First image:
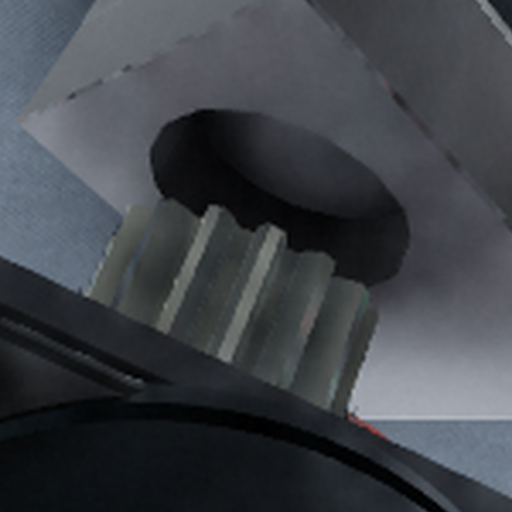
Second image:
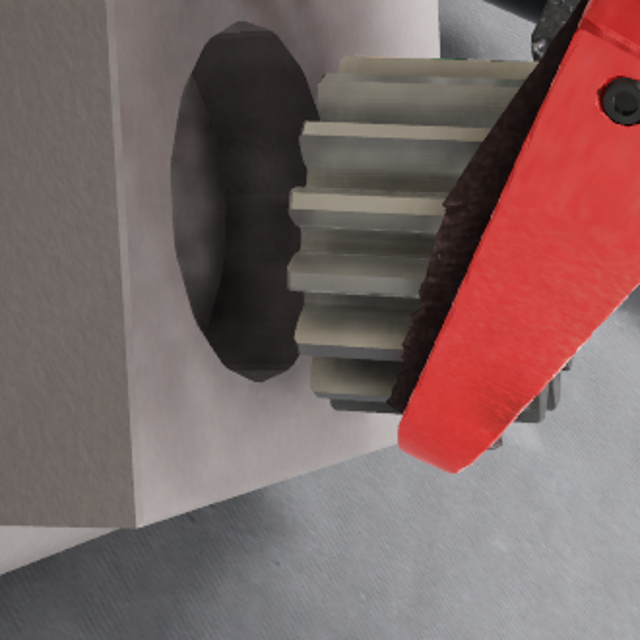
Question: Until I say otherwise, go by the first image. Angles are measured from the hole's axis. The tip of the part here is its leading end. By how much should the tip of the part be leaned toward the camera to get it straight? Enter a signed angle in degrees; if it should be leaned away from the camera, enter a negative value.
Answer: -7°
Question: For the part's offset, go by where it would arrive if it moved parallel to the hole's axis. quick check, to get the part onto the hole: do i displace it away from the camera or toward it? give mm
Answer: toward the camera, 5.0 mm
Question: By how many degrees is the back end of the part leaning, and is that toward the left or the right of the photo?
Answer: 3°, toward the right.
